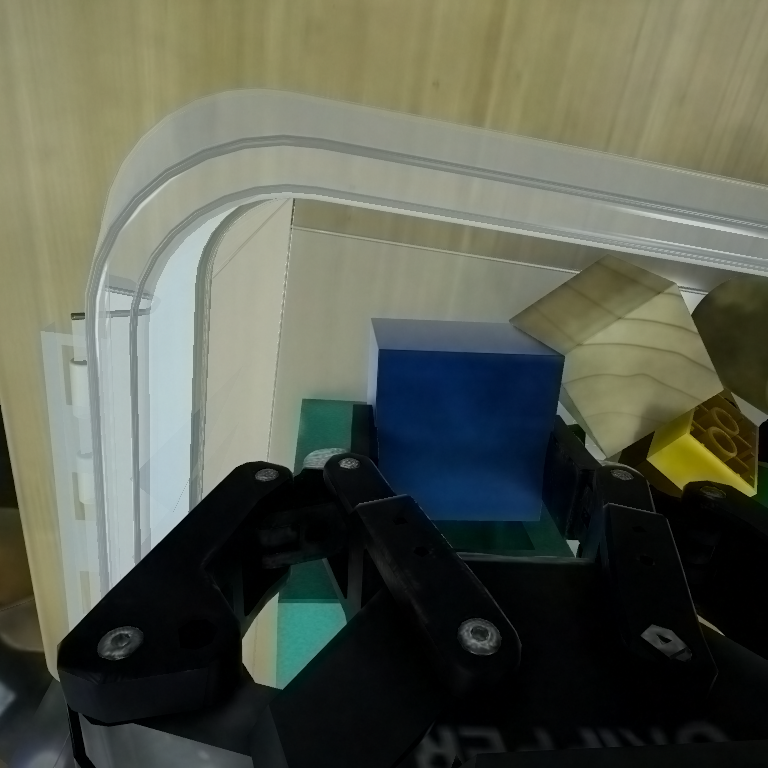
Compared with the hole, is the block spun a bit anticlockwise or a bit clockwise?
clockwise

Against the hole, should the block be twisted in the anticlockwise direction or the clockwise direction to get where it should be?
anticlockwise

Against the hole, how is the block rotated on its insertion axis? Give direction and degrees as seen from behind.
Clockwise 2°

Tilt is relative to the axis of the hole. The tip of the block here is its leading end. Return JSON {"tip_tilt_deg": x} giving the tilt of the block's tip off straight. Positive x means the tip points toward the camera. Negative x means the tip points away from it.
{"tip_tilt_deg": 7}

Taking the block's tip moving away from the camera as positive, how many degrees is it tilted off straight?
-7°

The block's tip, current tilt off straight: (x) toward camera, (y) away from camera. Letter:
x

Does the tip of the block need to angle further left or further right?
Further left

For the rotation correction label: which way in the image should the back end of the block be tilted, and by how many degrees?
Right, 4°

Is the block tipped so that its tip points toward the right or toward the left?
Its tip points toward the right.
